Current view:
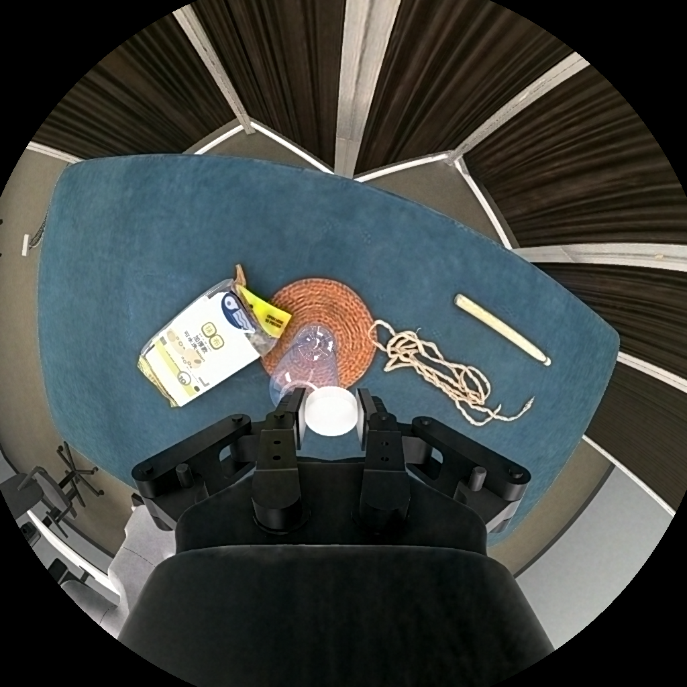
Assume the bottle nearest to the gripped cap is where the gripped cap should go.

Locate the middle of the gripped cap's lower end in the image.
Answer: (331, 406)
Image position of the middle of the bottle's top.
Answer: (300, 400)
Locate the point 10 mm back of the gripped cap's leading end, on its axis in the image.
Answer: (331, 417)
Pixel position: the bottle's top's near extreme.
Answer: (302, 380)
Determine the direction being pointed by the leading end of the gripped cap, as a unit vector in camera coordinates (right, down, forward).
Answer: [-0.03, -0.45, 0.89]
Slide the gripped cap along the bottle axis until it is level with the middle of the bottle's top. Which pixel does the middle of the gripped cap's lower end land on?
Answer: (331, 390)
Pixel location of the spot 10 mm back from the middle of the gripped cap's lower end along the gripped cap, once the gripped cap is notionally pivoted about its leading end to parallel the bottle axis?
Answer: (331, 414)
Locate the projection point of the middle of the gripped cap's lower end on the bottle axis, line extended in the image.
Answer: (297, 416)
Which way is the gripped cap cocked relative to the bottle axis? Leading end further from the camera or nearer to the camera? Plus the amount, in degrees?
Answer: 12° nearer
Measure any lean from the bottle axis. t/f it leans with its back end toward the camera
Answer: false
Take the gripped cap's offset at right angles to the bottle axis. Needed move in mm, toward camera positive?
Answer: -10.4 mm
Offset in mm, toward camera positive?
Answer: 10.4 mm
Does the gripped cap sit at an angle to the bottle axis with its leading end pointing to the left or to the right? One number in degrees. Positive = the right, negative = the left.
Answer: -1
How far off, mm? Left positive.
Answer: -20.1 mm
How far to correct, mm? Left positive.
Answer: 20.1 mm
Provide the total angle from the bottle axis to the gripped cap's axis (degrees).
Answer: 12
